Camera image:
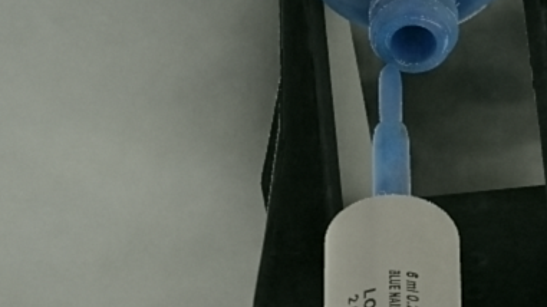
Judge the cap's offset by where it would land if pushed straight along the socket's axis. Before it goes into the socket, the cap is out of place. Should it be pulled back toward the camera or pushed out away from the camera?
Pulled back
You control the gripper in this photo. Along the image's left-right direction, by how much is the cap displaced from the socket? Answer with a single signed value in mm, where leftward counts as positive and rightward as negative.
+3.2 mm
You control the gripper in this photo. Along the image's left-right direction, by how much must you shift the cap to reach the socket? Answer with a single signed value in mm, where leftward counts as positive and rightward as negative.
-3.2 mm
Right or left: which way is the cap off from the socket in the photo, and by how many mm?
Left, 3.2 mm
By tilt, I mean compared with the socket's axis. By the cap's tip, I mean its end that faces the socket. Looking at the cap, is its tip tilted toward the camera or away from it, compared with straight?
away
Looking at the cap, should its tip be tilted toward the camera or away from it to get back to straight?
toward
